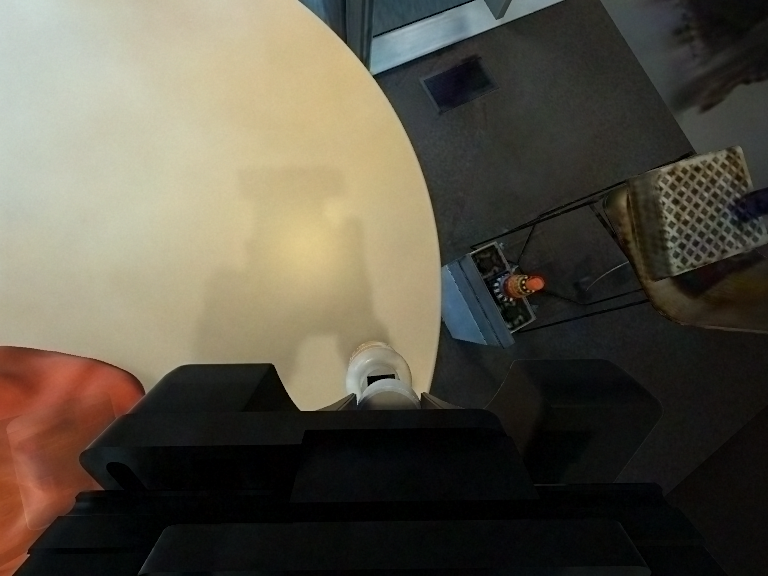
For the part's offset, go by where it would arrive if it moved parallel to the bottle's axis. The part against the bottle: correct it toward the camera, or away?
toward the camera

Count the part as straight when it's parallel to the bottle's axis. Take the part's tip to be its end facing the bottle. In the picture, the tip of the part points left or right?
right

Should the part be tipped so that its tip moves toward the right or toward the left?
Its tip should move toward the left.
